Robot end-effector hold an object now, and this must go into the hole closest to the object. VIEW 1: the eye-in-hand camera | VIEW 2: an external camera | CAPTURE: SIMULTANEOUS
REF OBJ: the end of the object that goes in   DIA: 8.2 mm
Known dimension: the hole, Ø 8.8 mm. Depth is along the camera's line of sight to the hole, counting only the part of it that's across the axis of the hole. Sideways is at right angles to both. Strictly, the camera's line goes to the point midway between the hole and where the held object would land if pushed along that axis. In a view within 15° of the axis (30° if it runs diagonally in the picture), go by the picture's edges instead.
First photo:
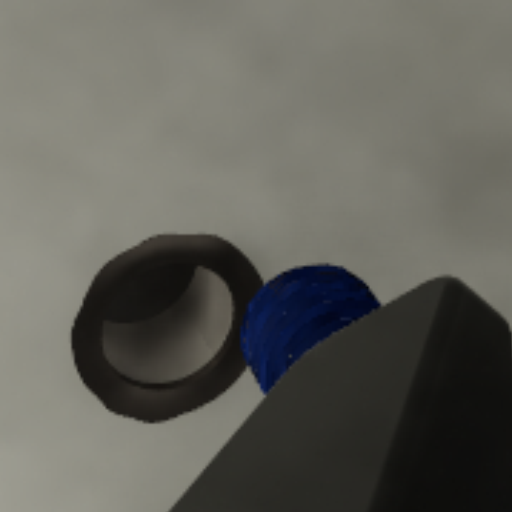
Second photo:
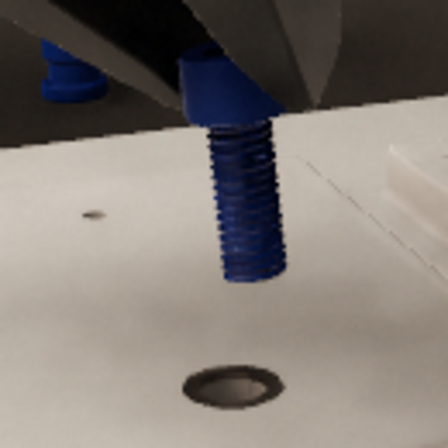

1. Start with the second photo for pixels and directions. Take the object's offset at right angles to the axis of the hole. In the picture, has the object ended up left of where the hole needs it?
No
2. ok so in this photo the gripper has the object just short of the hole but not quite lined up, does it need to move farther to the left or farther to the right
farther to the left
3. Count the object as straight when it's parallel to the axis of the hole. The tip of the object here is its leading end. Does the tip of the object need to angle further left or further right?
Further left
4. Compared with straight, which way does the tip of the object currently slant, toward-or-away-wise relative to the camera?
Toward the camera
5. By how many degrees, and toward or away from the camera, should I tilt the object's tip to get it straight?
3 degrees, away from the camera.
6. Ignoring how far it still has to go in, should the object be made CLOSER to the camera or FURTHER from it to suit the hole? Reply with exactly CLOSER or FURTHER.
CLOSER
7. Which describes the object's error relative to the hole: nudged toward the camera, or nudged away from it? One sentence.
It's nudged away from the camera.
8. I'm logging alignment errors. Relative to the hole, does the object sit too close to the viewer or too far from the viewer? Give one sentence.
It sits too far from the viewer.
